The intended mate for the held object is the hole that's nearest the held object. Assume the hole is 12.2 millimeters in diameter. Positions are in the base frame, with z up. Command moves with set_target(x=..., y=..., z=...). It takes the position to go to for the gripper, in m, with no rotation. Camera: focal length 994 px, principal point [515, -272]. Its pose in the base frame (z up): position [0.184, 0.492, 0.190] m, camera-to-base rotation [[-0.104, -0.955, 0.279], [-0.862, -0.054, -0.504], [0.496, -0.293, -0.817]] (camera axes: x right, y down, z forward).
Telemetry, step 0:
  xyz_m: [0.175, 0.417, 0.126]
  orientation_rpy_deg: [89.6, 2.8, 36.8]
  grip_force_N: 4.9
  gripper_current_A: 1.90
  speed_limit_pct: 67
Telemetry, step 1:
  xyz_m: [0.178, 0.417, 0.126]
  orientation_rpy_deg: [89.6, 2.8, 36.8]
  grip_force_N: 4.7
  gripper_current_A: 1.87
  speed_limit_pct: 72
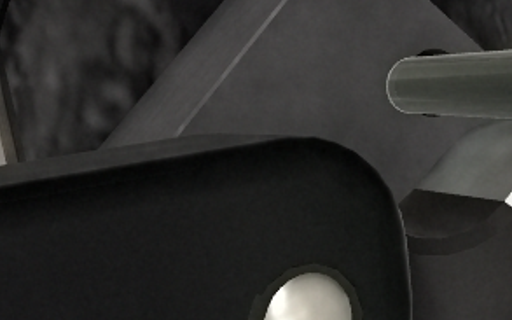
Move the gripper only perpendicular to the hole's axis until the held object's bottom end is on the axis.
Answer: set_target(x=0.178, y=0.411, z=0.126)
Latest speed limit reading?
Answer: 72%
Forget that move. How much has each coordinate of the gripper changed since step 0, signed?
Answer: [0.003, 0.000, 0.000]
